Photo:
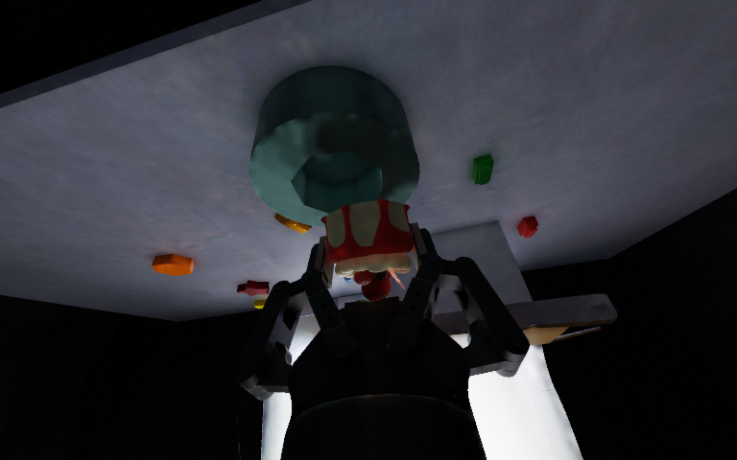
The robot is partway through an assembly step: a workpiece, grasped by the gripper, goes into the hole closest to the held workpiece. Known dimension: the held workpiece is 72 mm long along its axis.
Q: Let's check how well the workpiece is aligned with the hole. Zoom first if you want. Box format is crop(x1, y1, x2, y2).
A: crop(250, 80, 480, 310)
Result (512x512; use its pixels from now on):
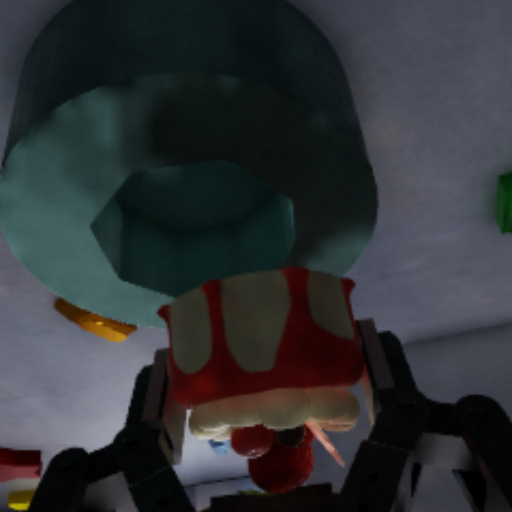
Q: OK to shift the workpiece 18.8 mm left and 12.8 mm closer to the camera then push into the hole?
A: Not yet. Tilt the workpiece's rear end 3° left and 16° closer to the camera, pivoting on its leading end. Then make that move, and guide it straight in.
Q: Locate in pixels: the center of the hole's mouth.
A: (196, 240)
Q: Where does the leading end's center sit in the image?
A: (255, 302)
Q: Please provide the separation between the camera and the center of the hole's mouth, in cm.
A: 19.0 cm
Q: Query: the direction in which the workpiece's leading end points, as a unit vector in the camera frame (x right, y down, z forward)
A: [-0.14, -0.97, 0.22]
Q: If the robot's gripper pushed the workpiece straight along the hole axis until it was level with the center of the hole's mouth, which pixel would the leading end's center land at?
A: (251, 259)
